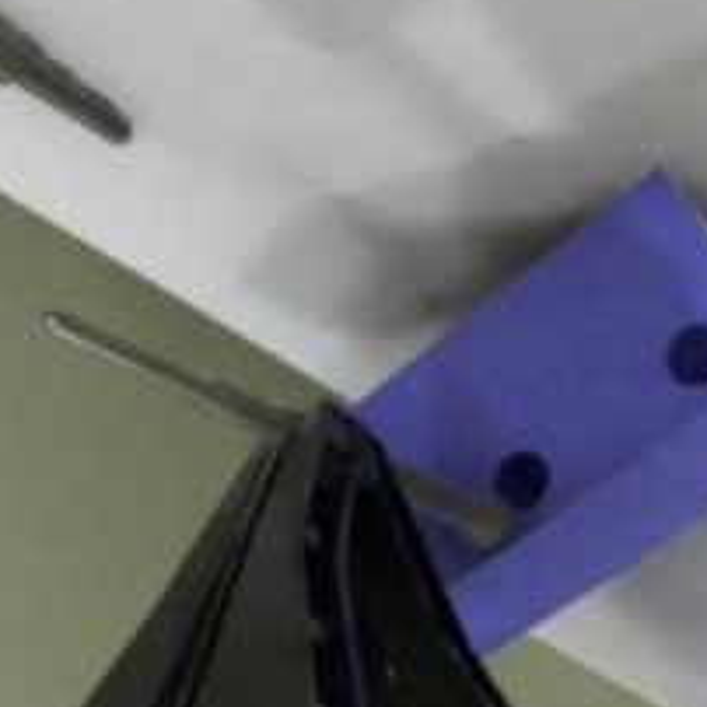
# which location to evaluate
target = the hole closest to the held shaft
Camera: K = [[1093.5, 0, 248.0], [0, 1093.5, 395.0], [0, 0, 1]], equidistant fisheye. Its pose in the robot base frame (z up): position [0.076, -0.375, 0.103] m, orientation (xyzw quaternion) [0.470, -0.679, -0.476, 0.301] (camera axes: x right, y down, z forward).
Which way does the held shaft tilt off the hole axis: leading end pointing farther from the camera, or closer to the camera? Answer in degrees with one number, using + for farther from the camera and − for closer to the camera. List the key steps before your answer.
If it were straight, the held shaft would be seen about 33° from end-on
It's seen about 34° from end-on
Its rear end leans 34 - 33 = 1° farther from the camera, so its leading end points closer to the camera
=> -1
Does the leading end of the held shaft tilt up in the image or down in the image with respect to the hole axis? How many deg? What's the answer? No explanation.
1° down
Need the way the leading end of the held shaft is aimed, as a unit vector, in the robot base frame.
[-0.94, -0.35, 0.03]
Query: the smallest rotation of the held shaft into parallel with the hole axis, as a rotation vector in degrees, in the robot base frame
[1, -2, -1]
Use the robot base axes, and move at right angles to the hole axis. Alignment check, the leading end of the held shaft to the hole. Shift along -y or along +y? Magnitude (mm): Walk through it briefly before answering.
Move down in the image ≈ -9.0 mm, along [-0.17, 0.48, 0.86]
Move farther from the camera ≈ -1.9 mm, along [-0.29, 0.81, -0.51]
y: -9.0 × 0.48 + -1.9 × 0.81 = -5.9 mm
=> 5.9 mm -y
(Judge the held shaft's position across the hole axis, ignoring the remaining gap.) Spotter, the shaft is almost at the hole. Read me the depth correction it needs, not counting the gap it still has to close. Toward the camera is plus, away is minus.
+1.9 mm
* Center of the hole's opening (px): (520, 480)
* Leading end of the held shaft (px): (488, 521)
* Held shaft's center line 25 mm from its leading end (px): (409, 485)
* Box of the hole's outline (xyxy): [493, 450, 548, 511]
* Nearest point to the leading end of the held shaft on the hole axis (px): (517, 479)
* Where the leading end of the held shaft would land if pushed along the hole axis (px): (491, 522)
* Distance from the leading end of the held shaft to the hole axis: 9.2 mm
